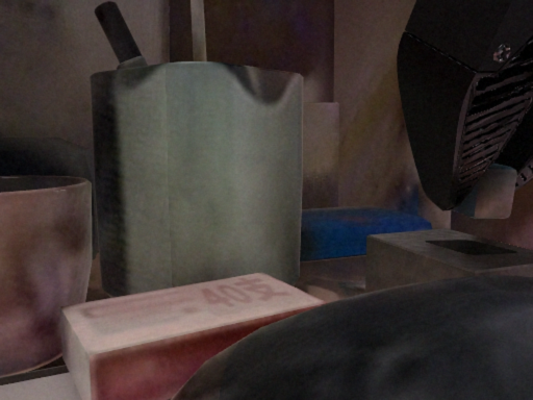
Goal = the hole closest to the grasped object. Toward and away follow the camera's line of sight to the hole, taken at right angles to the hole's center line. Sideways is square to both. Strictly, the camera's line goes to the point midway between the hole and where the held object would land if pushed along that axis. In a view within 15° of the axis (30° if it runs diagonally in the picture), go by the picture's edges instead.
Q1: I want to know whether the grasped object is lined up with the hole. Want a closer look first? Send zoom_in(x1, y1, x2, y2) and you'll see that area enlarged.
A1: zoom_in(343, 150, 533, 340)
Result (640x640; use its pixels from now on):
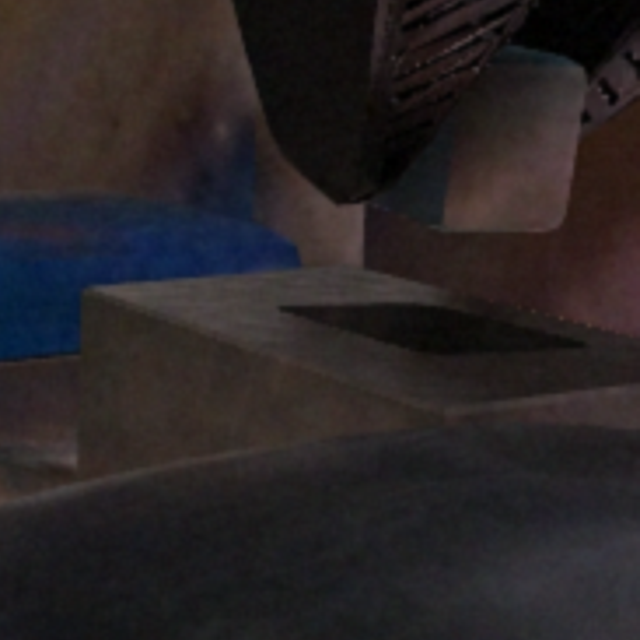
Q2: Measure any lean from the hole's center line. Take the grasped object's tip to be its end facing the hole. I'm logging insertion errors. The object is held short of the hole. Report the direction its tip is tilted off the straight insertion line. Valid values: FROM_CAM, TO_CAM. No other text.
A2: FROM_CAM
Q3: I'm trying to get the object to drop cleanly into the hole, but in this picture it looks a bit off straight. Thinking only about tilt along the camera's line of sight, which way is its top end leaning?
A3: Toward the camera
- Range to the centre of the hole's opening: 17.8 cm
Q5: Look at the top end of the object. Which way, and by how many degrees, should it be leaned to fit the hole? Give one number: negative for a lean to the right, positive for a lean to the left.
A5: +5°
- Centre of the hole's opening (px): (425, 325)
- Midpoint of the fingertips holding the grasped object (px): (381, 178)
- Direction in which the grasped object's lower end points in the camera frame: [-0.05, 0.97, 0.23]
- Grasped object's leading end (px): (430, 210)
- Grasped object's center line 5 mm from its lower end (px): (438, 158)
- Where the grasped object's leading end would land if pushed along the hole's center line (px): (425, 325)
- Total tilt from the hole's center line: 7°
